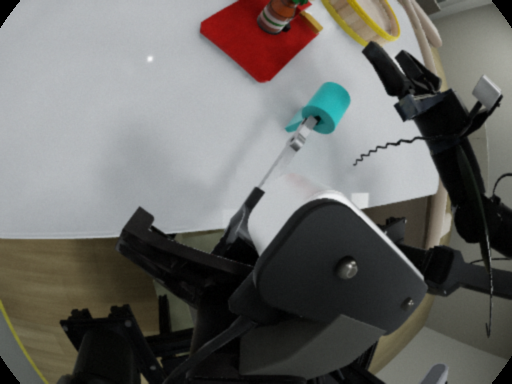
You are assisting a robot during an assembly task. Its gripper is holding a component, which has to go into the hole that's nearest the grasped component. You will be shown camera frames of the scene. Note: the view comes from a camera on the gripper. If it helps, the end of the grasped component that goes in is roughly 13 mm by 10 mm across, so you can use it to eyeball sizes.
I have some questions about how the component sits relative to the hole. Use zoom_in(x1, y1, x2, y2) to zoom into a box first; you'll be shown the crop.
zoom_in(260, 80, 360, 180)
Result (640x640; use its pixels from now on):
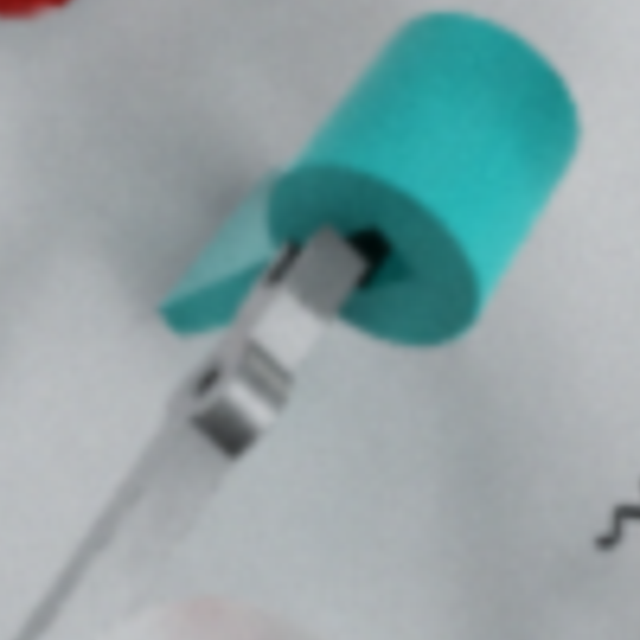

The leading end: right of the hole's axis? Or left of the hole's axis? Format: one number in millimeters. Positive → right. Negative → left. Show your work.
Leading end at [327, 251], hole at [369, 259]
Gap along the axis ≈ 2.1 mm
Pushed straight in, it lands at [333, 243]
Its miss has a component of 38.7 px left
Scale that way ≈ 6.04 px/mm
Offset = 38.7 / 6.04 = 6.4 mm
Answer: -6.4

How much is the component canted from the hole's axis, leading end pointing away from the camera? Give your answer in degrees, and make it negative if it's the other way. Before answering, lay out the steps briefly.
If it were straight, the component would be seen about 54° from end-on
It's seen about 60° from end-on
Its rear end leans 60 - 54 = 6° away from the camera, so its leading end points towards the camera
Answer: -6

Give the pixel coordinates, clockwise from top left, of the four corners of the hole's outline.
[322, 244], [376, 226], [417, 276], [362, 291]

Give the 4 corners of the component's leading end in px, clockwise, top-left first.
[286, 239], [328, 222], [370, 264], [327, 278]

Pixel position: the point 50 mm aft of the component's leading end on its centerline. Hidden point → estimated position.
[170, 482]

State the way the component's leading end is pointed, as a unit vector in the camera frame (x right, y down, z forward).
[0.57, -0.82, 0.10]

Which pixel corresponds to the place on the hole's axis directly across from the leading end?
[363, 268]

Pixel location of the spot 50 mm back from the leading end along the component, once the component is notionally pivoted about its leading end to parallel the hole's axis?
[170, 467]
